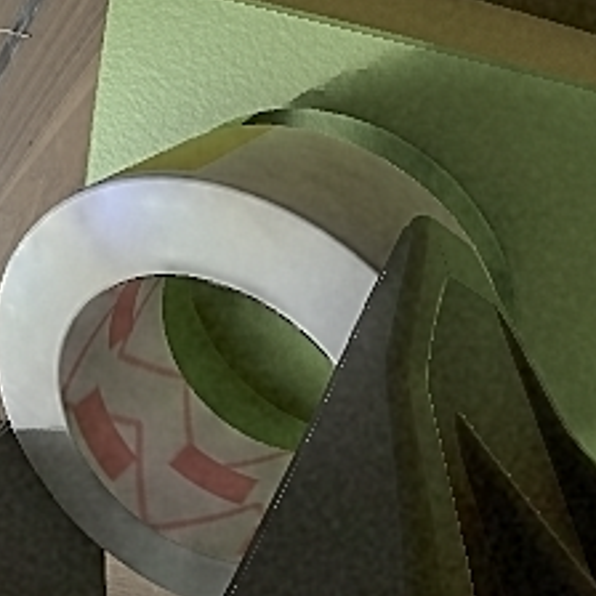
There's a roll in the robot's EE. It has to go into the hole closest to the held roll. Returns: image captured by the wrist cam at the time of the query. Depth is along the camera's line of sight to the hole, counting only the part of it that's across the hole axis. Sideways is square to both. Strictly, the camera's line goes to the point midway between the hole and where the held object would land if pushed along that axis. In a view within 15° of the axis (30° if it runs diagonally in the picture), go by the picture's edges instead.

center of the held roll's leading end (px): [285, 337]
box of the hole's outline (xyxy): [136, 108, 517, 483]
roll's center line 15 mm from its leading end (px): [245, 384]
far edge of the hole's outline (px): [199, 417]
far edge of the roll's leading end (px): [173, 443]
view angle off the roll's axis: 34.7 deg
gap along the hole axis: 10 mm
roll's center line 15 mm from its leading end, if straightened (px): [240, 380]
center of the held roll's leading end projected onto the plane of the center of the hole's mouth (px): [310, 313]

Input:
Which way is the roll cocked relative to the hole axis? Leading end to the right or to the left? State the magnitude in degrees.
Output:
3.1 deg left

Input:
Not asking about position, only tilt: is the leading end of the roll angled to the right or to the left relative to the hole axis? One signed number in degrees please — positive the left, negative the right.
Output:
3.1
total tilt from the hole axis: 3.2 deg
